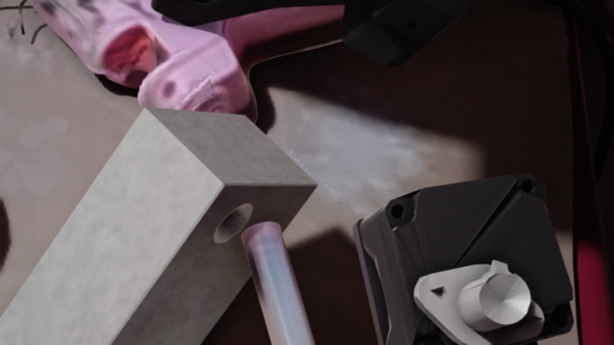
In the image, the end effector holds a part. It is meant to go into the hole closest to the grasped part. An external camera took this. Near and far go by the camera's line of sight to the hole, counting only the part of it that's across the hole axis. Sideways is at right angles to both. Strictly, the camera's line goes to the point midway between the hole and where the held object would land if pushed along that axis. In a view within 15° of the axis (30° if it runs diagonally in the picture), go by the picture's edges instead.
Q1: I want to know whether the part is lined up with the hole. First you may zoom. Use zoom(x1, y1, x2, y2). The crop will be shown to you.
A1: zoom(200, 125, 420, 345)
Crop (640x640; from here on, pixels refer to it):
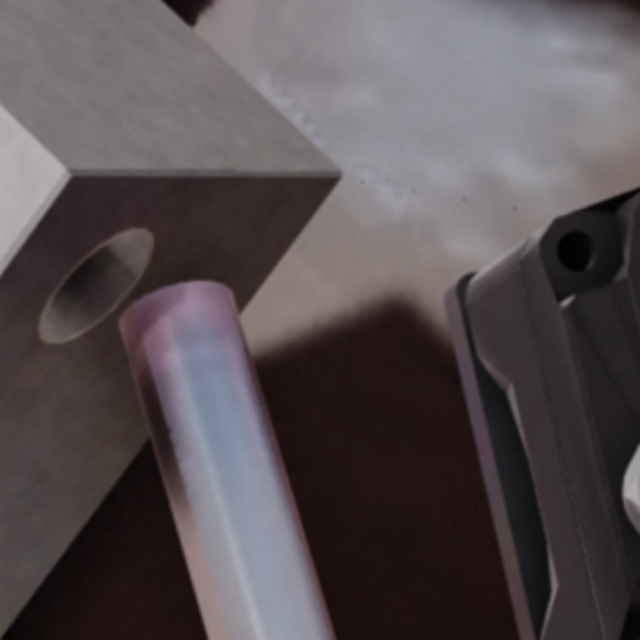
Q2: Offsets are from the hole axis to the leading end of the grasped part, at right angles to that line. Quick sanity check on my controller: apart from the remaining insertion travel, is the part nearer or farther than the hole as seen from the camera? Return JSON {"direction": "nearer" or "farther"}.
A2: {"direction": "farther"}
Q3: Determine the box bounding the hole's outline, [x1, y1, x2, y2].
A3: [44, 233, 148, 338]
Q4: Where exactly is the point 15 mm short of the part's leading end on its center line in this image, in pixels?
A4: (221, 466)
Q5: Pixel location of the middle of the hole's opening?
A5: (96, 286)
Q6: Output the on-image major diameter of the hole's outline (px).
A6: 139
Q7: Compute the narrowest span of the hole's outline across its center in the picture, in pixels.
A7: 53
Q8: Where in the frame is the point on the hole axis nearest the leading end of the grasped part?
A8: (136, 325)
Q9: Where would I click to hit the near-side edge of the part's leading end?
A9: (158, 289)
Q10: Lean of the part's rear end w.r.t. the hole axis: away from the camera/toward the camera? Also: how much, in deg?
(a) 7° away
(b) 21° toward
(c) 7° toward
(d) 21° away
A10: c
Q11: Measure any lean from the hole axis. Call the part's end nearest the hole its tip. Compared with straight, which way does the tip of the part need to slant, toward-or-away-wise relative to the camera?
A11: Toward the camera
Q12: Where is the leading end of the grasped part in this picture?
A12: (176, 310)
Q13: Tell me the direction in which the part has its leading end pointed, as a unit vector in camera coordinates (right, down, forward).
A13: [-0.27, -0.85, 0.45]
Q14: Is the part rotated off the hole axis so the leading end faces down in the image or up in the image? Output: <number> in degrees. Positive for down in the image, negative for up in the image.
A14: -26
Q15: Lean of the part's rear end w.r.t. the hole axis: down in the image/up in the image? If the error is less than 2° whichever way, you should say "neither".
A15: Down
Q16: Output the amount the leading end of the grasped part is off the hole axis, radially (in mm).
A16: 5.2
